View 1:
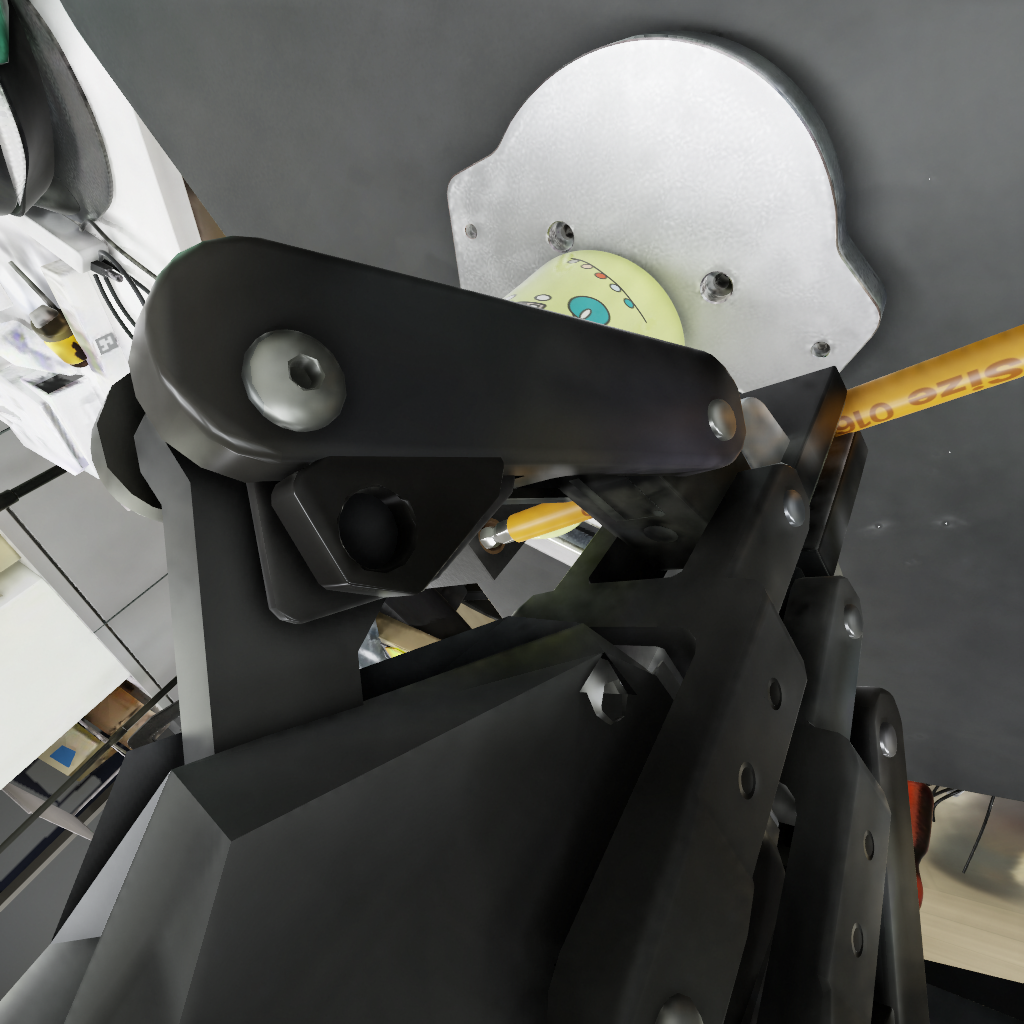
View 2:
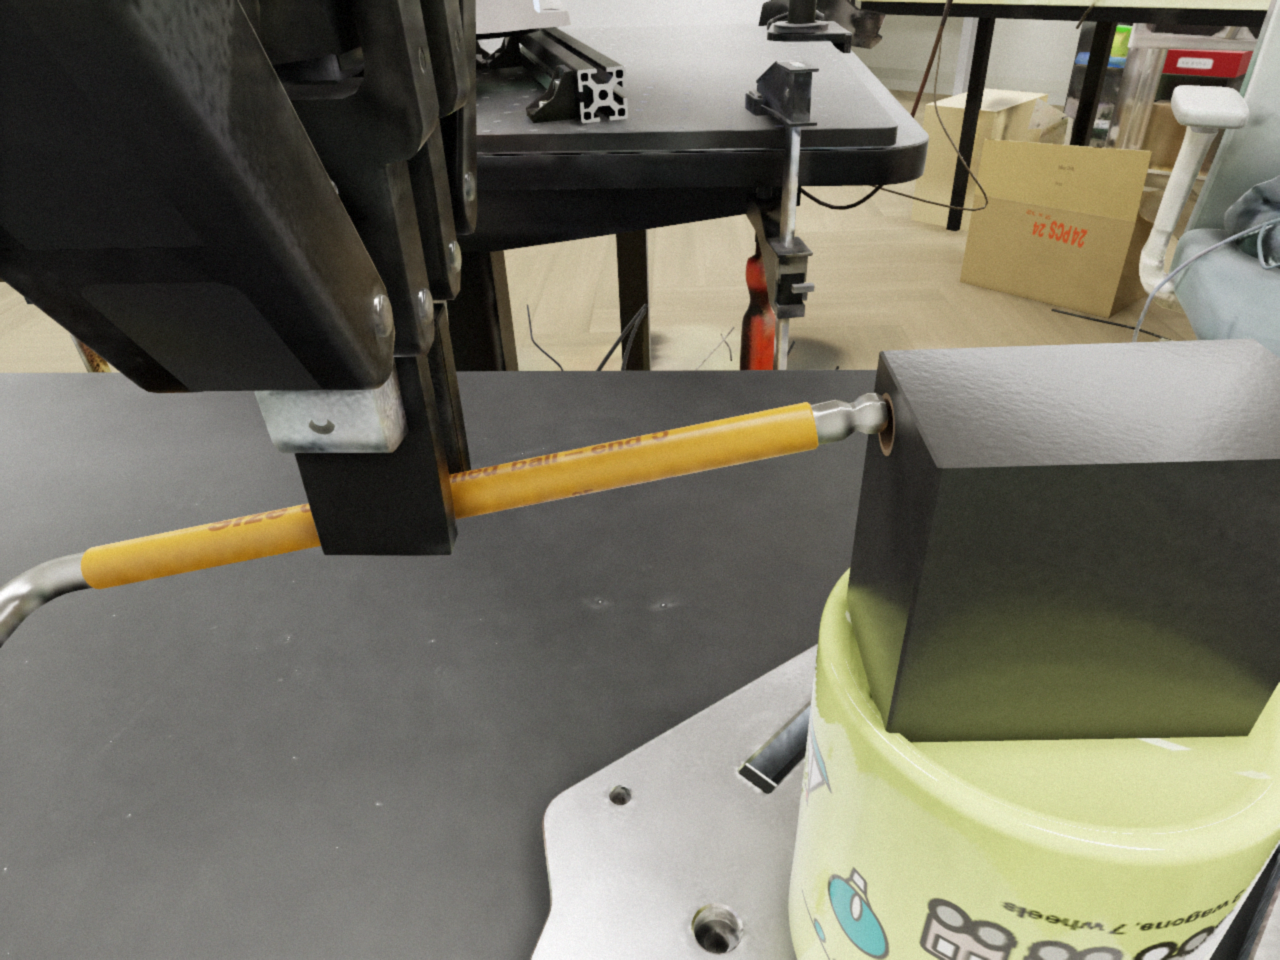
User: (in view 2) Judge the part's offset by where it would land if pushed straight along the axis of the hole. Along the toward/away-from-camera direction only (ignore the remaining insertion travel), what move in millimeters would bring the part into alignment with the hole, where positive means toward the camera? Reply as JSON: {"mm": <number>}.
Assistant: {"mm": -3.1}

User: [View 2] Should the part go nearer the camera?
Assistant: No

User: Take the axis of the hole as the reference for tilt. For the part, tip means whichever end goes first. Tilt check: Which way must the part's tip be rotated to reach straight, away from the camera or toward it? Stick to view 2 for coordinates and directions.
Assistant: The tip must be rotated 4.7° away from the camera.

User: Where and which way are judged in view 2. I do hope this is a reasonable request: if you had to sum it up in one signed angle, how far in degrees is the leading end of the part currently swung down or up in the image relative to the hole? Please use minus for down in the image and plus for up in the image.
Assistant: +9.9°

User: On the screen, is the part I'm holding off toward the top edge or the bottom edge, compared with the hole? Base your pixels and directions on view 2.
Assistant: top

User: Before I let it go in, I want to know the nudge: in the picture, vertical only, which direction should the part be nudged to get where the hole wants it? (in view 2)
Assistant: Down

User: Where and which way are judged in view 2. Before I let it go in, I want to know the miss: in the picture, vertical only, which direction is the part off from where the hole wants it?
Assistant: Up
